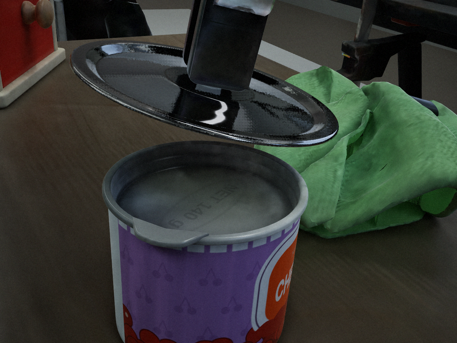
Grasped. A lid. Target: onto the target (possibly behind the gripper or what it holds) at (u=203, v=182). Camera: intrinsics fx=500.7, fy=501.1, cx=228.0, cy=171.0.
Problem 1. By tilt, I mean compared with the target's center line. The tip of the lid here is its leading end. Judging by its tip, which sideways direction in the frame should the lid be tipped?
Right

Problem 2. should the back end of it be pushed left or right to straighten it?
left
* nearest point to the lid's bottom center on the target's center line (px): [205, 126]
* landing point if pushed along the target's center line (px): [206, 138]
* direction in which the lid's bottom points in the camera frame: [-0.26, 0.88, 0.40]

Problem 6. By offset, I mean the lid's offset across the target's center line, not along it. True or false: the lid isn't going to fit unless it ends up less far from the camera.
True

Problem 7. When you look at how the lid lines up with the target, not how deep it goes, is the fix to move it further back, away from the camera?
No
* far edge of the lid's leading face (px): [208, 60]

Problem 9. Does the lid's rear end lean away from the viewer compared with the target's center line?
yes

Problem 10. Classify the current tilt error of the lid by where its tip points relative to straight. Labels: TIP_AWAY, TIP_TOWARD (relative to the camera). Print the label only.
TIP_TOWARD
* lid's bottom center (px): [208, 90]
